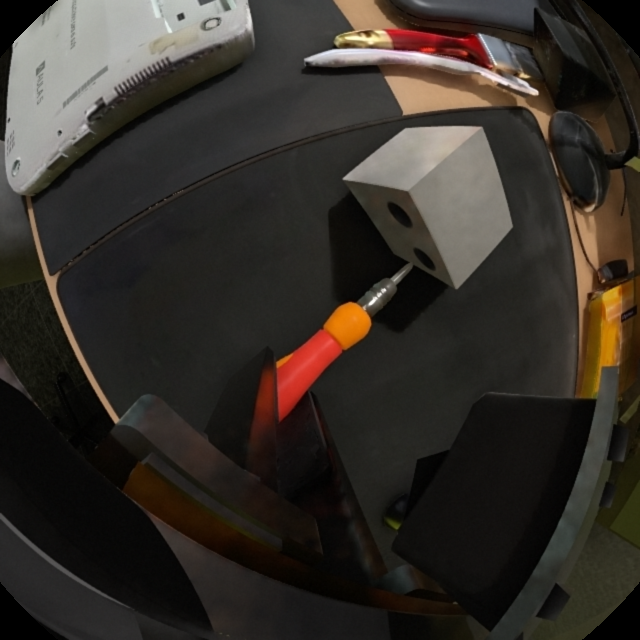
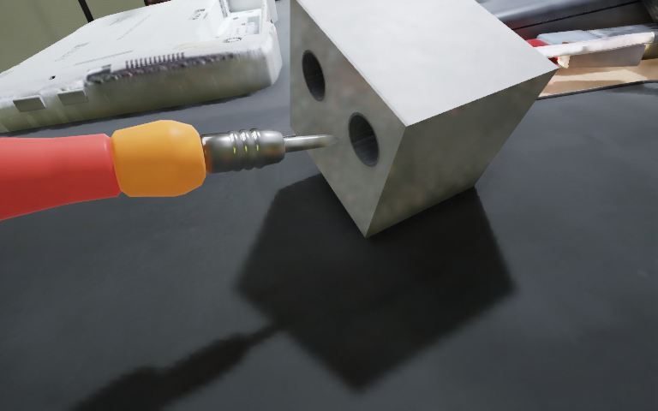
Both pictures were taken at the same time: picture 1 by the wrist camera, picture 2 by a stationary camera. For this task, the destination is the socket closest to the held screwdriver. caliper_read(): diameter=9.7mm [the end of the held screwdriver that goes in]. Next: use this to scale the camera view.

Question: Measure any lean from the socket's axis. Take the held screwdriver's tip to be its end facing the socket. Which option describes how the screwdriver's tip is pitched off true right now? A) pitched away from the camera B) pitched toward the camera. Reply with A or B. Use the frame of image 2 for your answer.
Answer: A
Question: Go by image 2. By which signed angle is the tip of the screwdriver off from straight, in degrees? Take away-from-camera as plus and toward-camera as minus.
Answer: +3°
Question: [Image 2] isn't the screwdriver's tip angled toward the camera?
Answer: no
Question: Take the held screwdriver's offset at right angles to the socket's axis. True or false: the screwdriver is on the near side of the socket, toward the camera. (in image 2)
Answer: False
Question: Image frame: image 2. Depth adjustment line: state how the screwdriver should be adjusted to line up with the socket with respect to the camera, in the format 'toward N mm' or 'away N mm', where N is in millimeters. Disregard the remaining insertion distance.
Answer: toward 2.1 mm
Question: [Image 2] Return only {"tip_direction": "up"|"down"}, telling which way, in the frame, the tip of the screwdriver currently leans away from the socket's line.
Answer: {"tip_direction": "down"}
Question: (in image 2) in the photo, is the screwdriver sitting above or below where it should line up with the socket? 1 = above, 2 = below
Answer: 1
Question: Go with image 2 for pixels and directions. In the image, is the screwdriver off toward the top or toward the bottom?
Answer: Top
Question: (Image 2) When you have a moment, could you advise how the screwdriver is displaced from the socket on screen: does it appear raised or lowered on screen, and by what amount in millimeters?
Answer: Raised, 2.6 mm
